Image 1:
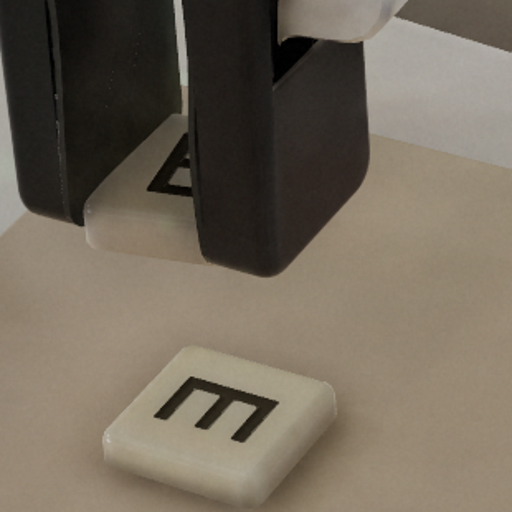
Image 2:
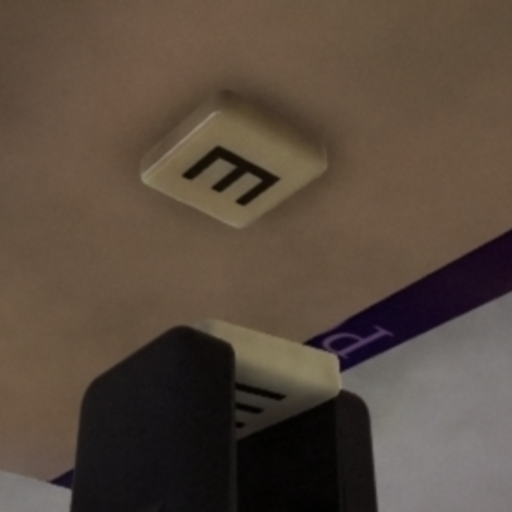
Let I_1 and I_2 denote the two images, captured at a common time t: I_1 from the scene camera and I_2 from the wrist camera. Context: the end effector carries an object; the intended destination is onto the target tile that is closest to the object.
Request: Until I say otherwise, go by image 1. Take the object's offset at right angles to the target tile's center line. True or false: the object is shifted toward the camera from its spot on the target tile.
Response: True
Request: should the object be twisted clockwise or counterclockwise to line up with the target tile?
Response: clockwise
